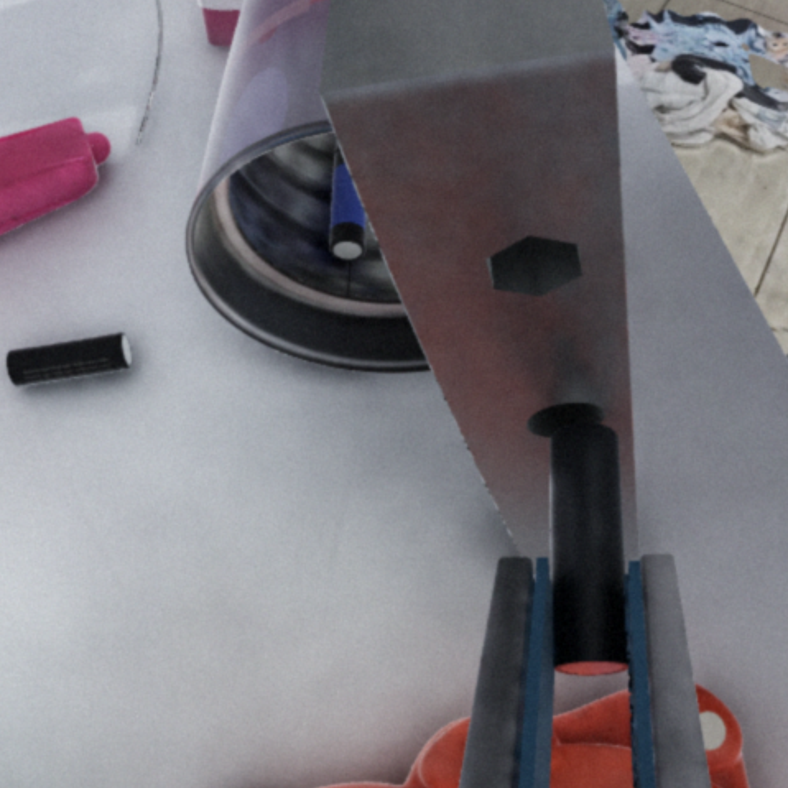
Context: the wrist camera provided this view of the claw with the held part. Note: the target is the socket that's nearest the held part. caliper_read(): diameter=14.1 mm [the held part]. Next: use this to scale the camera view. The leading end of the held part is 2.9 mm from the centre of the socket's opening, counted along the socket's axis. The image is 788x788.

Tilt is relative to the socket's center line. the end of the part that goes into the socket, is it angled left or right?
right

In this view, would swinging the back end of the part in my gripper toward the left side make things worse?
Yes

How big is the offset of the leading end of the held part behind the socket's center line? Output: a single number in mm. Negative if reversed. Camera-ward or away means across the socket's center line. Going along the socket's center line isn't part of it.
0.6

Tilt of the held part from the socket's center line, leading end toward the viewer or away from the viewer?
away

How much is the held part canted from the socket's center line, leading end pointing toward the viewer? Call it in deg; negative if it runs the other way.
-3

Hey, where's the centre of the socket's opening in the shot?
(565, 420)

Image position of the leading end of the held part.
(584, 431)

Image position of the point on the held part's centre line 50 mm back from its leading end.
(591, 666)

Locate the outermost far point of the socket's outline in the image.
(569, 436)

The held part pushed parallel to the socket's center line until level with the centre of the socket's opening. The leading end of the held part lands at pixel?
(581, 419)

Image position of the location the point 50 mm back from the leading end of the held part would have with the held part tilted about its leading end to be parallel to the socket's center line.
(630, 665)
